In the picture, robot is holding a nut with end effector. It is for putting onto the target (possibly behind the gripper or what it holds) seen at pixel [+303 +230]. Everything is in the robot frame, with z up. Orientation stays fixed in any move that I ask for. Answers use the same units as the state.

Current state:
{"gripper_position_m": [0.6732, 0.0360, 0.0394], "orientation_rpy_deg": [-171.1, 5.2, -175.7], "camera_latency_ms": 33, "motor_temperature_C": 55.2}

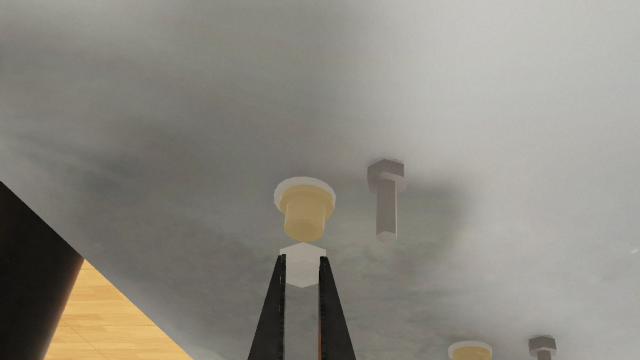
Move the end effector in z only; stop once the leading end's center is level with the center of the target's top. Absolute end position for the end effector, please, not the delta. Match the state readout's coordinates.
[0.6732, 0.0360, 0.0350]

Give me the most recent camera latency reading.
33 ms
